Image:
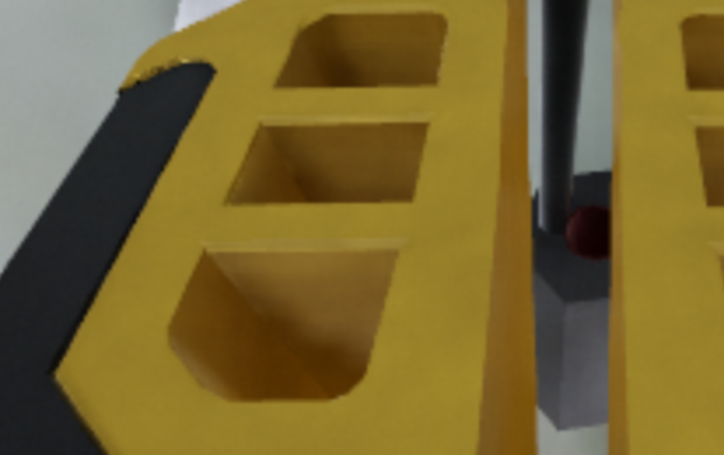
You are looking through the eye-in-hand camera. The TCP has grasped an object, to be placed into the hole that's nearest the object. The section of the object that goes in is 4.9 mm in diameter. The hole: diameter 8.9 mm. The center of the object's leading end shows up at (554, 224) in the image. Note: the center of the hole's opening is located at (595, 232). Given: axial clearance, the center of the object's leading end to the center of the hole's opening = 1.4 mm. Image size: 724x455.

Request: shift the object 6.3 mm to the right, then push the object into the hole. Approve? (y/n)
No. Swing the object's back end 7° further from the camera, pivoting on its leading end. Then make that move, and guide it straight in.

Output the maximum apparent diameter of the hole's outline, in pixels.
60 px

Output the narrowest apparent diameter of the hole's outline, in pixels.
50 px

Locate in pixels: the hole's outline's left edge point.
(566, 230)

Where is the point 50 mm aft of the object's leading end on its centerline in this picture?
(564, 14)

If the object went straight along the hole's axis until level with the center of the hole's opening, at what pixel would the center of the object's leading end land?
(553, 230)
